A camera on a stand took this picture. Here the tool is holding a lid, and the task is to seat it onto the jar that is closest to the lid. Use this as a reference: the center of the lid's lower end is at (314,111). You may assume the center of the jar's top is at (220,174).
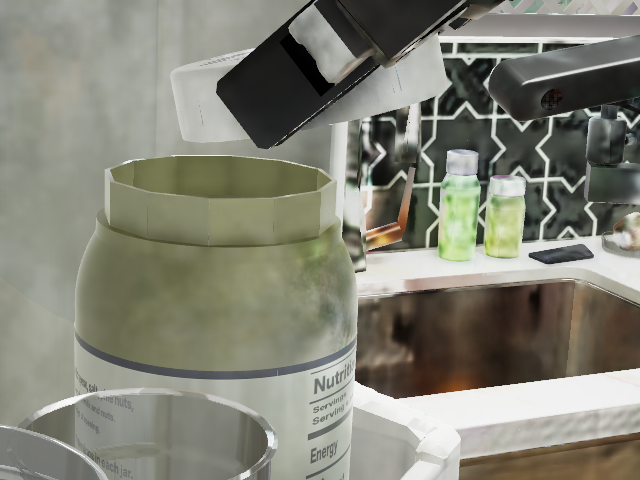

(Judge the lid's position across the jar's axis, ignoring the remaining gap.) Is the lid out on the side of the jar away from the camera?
No
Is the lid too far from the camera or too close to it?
Too close to the camera, by 14.4 mm.
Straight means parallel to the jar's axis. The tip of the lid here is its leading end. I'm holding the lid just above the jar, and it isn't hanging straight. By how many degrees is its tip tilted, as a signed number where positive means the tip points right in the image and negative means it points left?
13°
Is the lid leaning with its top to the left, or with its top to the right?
Top to the left
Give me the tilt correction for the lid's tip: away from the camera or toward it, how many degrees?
Away from the camera, 2°
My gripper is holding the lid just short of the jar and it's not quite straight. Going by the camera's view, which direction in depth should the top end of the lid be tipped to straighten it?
Toward the camera
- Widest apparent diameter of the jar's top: 230 px
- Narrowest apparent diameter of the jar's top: 43 px
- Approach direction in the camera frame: [-0.04, 0.97, 0.24]
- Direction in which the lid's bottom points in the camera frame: [0.19, 0.96, 0.22]
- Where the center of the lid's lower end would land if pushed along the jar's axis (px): (312,186)
